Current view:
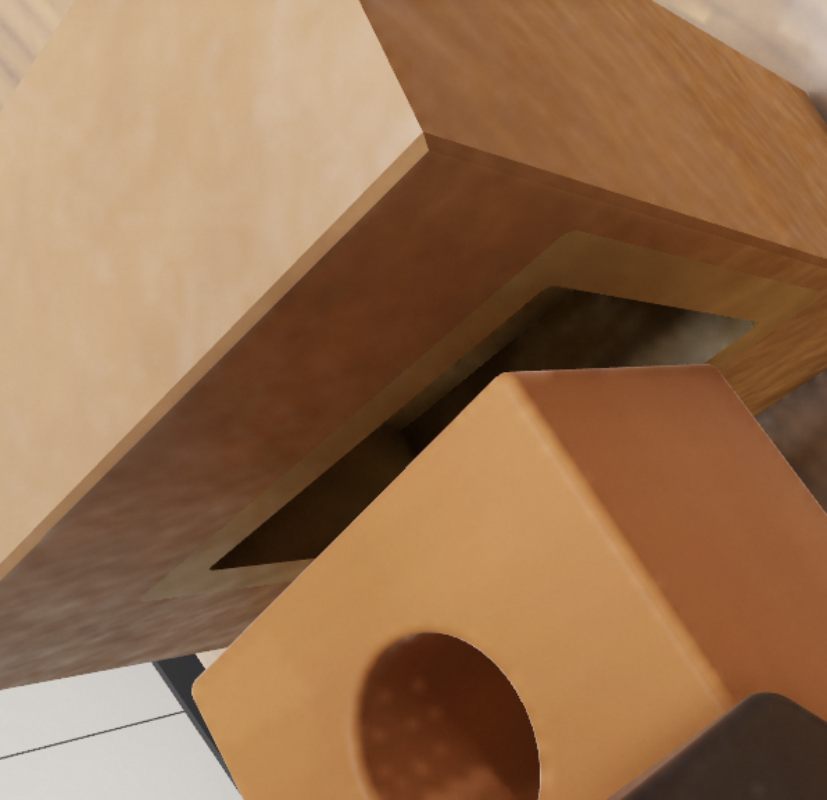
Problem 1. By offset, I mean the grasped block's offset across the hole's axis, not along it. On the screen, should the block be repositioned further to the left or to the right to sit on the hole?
It should be repositioned further to the right.

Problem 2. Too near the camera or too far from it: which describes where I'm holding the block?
Too near the camera.

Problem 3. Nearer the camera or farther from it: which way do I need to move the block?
Farther from it.

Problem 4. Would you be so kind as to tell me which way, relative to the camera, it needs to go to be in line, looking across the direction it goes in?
Away from the camera

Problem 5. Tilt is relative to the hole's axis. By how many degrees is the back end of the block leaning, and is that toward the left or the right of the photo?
8°, toward the right.

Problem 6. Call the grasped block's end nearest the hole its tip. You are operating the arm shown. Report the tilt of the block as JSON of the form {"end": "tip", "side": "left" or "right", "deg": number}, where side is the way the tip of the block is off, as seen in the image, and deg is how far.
{"end": "tip", "side": "left", "deg": 8}
